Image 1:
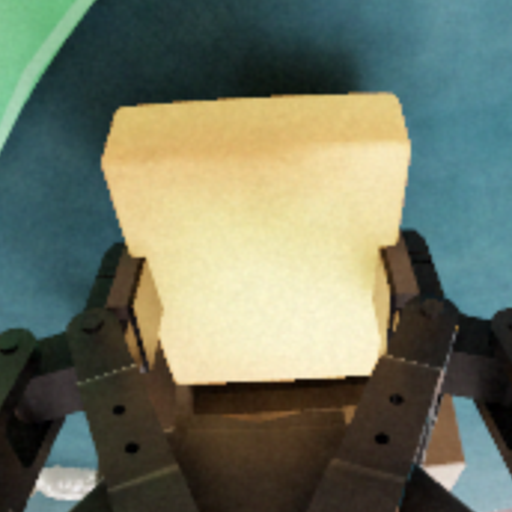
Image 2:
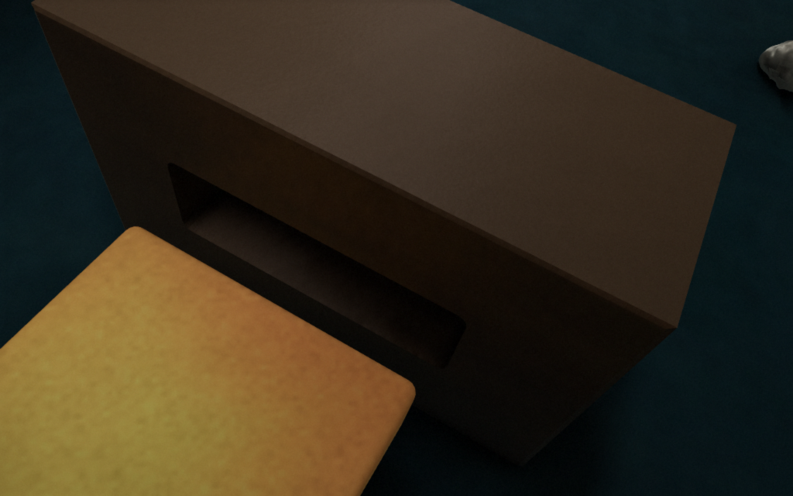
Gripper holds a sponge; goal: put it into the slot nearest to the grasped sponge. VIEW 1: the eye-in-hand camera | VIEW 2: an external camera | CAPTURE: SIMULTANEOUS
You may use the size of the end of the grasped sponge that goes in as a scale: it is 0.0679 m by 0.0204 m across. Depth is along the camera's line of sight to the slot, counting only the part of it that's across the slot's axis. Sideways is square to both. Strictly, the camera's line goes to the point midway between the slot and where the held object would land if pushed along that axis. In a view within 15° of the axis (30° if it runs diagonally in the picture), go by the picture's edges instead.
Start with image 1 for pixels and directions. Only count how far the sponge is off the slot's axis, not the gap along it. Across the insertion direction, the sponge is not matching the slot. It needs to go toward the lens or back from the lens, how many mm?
Toward the lens, 2.4 mm.
